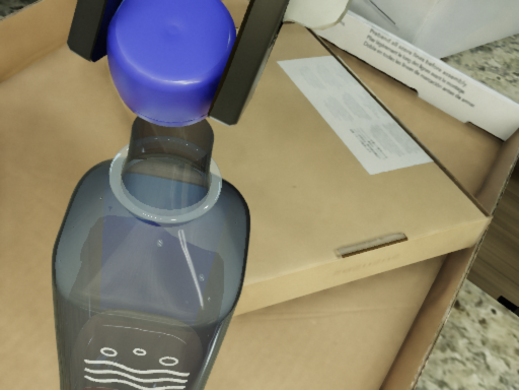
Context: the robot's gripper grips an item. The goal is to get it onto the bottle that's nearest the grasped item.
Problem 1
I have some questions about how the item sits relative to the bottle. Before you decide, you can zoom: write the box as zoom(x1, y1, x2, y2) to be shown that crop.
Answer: zoom(40, 0, 290, 250)
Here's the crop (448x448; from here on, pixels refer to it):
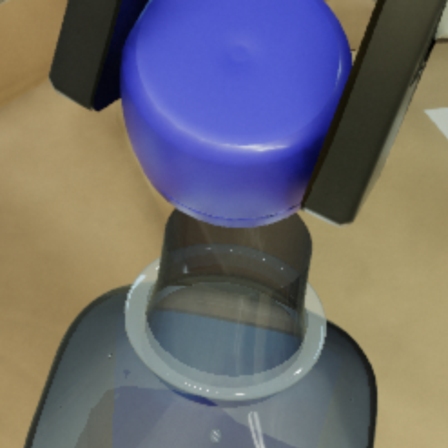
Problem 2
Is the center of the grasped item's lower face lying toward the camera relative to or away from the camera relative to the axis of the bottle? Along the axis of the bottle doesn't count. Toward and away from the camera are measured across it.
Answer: away
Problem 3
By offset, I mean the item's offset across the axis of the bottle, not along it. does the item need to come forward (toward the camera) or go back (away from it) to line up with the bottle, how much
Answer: forward, 4.3 mm
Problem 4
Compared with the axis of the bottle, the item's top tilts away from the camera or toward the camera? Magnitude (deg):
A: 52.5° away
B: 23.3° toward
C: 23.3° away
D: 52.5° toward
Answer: B
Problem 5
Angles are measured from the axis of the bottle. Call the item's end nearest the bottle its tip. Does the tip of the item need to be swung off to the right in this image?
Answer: No.
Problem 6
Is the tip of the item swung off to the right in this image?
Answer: Yes.
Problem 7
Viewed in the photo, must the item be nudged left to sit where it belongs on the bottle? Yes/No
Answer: No
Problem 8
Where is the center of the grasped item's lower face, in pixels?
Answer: (238, 136)
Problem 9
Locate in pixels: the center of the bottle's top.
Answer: (239, 238)
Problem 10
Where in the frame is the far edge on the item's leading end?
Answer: (249, 47)
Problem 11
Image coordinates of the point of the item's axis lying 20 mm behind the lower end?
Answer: (239, 61)
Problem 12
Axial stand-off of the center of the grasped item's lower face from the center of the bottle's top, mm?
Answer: 16.0 mm
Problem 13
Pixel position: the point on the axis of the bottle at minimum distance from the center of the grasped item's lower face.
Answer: (252, 158)
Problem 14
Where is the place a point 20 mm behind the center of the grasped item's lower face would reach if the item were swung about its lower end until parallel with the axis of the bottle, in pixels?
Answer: (255, 16)
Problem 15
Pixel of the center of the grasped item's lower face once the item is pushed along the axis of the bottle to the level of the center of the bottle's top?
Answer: (226, 216)
